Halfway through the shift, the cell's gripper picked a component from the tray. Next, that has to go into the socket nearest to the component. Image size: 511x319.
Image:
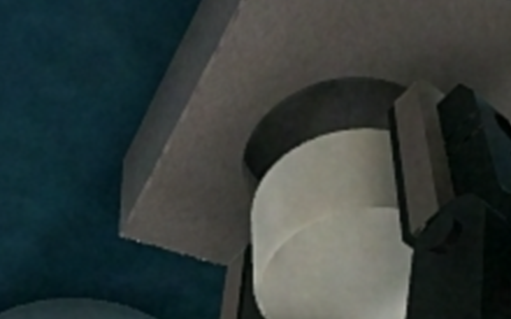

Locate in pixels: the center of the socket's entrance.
(347, 166)

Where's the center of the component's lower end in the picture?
(358, 215)

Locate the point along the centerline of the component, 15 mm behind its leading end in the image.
(366, 278)

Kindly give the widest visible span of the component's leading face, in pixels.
212 px

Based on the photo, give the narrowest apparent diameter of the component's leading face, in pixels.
158 px

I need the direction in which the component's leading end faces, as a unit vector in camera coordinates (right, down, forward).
[-0.09, -0.69, 0.72]

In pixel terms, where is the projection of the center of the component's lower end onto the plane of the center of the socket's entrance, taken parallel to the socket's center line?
(345, 157)

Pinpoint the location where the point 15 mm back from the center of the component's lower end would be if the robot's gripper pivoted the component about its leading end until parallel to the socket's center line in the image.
(372, 278)

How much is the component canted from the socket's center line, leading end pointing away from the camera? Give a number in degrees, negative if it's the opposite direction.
1

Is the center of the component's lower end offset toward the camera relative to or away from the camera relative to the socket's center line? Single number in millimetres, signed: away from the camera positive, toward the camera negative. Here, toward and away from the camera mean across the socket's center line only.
-2

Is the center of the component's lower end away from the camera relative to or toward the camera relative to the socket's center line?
toward

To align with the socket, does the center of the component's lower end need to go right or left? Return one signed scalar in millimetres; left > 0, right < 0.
0

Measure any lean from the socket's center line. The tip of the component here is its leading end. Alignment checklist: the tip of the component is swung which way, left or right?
right

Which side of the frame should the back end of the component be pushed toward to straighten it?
Right
